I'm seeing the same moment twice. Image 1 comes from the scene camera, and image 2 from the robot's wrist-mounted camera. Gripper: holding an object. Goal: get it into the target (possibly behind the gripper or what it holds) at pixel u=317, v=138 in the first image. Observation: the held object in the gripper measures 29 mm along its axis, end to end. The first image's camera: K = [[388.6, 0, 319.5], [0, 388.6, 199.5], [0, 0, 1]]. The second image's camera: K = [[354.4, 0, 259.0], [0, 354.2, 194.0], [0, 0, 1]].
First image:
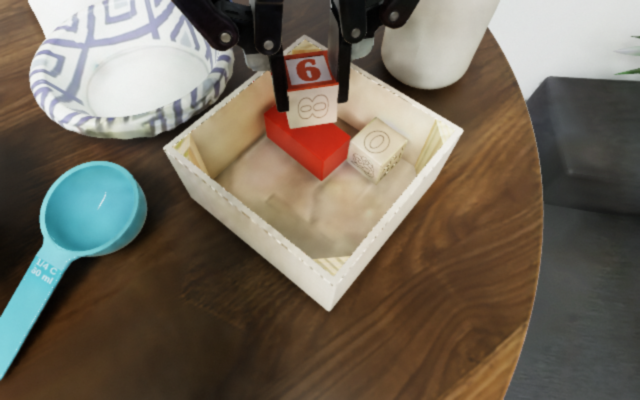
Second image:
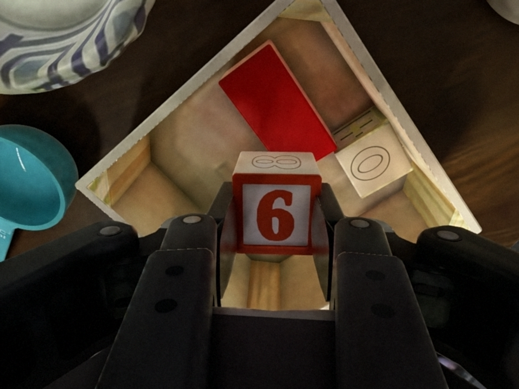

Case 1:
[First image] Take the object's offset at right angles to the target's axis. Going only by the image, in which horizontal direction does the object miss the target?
Leftward
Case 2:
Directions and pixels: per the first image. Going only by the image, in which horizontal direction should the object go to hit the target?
Rightward
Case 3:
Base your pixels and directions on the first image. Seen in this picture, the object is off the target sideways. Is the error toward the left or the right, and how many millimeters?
Toward the left, 5.0 mm
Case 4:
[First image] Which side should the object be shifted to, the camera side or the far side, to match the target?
The camera side, 15.2 mm.
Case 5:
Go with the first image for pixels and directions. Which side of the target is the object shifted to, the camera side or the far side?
The far side, 15.2 mm.
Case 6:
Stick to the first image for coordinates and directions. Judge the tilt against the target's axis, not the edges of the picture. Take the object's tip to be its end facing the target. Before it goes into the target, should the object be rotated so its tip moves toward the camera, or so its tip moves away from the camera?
It should be rotated so its tip moves away from the camera.
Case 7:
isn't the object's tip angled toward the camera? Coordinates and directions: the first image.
yes
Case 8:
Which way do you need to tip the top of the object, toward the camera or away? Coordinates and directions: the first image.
toward
